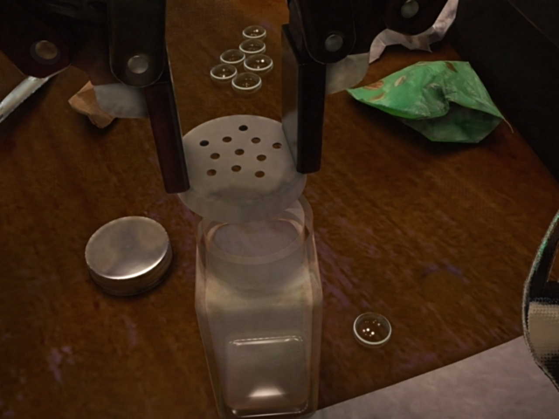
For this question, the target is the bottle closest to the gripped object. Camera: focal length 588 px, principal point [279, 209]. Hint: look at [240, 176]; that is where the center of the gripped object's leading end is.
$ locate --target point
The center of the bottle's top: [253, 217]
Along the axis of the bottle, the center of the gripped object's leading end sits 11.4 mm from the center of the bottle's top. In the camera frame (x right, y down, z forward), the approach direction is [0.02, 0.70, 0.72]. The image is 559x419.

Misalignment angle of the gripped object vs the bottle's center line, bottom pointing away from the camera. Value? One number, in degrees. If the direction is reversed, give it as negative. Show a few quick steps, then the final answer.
Bottom at [240, 176]
10 mm back along its center line: [238, 151]
If it were straight, that would be at [238, 151]
The difference has a component of 0.1 px farther from the camera
At about 2.18 px/mm, that's 0.1 / 2.18 = 0.0 mm
Its top leans asin(0.0 / 10) = 0° that way
Answer: 0

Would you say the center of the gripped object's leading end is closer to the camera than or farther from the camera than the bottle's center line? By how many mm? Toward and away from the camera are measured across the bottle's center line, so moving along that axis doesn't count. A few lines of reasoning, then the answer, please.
Bottom at [240, 176], bottle at [253, 217]
Gap along the axis ≈ 11.4 mm
Pushed straight on, it lands at [243, 202]
Its miss has a component of 16.4 px farther from the camera
Scale that way ≈ 2.25 px/mm
Offset = 16.4 / 2.25 = 7.3 mm
Answer: 7.3 mm farther

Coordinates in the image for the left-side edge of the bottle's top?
[192, 223]

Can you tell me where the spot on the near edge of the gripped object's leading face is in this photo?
[244, 223]

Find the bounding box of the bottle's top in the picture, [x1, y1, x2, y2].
[194, 177, 313, 264]

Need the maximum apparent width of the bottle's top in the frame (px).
120

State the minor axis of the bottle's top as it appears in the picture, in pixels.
86

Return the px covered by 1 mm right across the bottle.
3.2

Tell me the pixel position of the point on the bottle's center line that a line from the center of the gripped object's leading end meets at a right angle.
[251, 191]

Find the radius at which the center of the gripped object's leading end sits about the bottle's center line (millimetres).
7.8
